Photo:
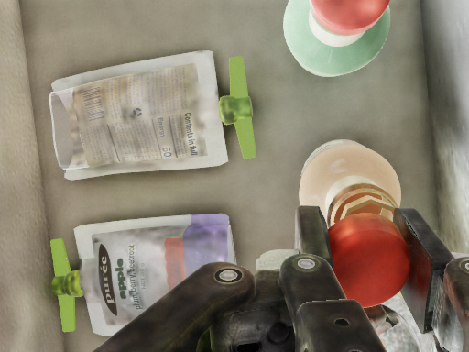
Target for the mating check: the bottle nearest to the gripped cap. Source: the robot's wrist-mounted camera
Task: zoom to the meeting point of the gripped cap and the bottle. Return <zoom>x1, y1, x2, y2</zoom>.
<zoom>299, 140, 469, 310</zoom>
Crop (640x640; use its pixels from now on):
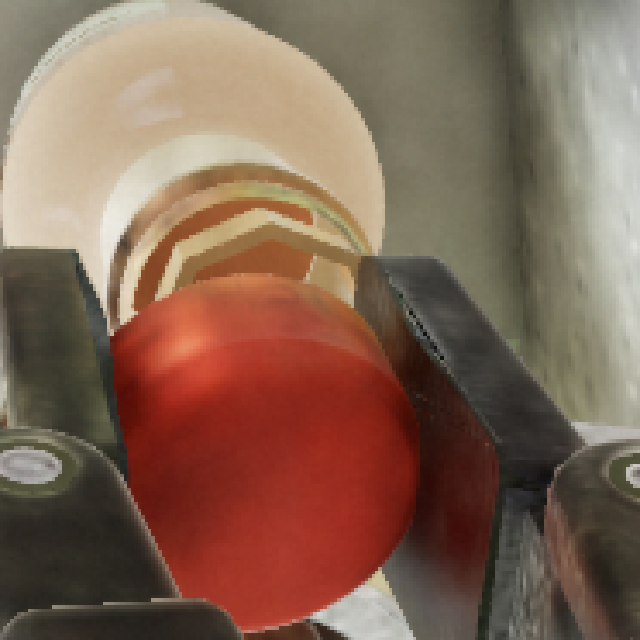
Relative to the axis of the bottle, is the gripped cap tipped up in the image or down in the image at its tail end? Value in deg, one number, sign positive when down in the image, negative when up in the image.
12
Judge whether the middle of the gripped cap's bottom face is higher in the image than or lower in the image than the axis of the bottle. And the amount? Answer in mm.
lower, 3 mm
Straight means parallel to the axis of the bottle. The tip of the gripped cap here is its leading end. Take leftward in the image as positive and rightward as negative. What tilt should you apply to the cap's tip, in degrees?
-7°
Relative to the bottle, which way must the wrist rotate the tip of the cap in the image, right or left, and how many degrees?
Right, 7 degrees
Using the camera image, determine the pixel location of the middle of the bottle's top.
[275, 341]
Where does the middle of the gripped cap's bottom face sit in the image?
[228, 414]
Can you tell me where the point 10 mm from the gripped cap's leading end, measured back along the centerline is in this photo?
[257, 472]
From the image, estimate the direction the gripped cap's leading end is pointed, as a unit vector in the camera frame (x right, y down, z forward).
[0.01, -0.31, 0.95]
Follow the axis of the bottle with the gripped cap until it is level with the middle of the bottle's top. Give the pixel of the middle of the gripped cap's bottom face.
[209, 369]
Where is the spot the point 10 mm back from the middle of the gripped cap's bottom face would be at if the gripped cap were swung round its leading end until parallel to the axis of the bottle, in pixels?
[241, 445]
